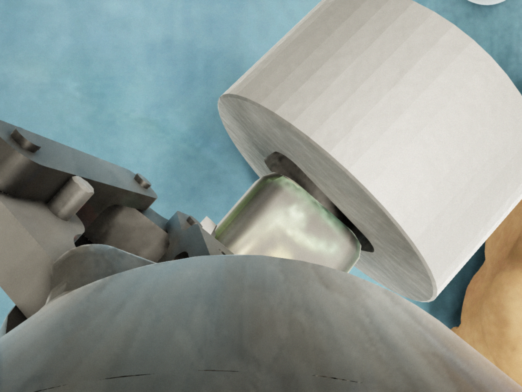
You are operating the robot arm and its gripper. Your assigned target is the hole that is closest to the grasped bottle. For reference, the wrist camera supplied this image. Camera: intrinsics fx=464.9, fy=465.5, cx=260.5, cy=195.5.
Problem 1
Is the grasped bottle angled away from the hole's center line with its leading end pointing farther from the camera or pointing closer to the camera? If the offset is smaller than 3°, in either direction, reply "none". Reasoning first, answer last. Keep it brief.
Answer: If it were straight, the grasped bottle would be seen about 78° from end-on
It's seen about 78° from end-on
Its back end leans 78 - 78 = 0°
Answer: none
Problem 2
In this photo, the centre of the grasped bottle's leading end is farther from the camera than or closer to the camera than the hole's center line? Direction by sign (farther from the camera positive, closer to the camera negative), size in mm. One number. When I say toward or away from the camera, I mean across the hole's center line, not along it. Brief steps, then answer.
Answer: Leading end at (312, 208), hole at (316, 203)
Gap along the axis ≈ 3.4 mm
Pushed straight in, it lands at (318, 202)
Its miss has a component of 2.2 px closer to the camera
Scale that way ≈ 0.58 px/mm
Offset = 2.2 / 0.58 = 3.8 mm
Answer: -3.8
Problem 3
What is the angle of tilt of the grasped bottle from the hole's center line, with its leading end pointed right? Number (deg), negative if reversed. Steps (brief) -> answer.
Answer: Leading end at (312, 208)
20 mm back along its center line: (279, 249)
If it were straight, that would be at (275, 246)
The difference has a component of 4.5 px right
At about 2.71 px/mm, that's 4.5 / 2.71 = 1.7 mm
Its back end leans asin(1.7 / 20) = 5° that way, so its leading end points left
Answer: -5
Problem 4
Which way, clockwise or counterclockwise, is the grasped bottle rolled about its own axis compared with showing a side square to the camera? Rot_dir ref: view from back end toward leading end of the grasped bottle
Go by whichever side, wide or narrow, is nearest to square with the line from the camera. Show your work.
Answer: Across its leading end, its midline runs from (270, 172) to (353, 244)
Square to the camera, that would run from (269, 174) to (356, 244)
So it's rolled about 10° clockwise
Answer: clockwise
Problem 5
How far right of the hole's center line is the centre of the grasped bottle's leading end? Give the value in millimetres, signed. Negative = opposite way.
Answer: 0.5
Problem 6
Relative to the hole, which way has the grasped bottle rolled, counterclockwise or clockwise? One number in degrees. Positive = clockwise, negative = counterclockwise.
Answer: -2
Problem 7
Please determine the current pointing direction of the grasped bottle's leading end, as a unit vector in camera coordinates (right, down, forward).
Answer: [0.63, -0.76, 0.17]
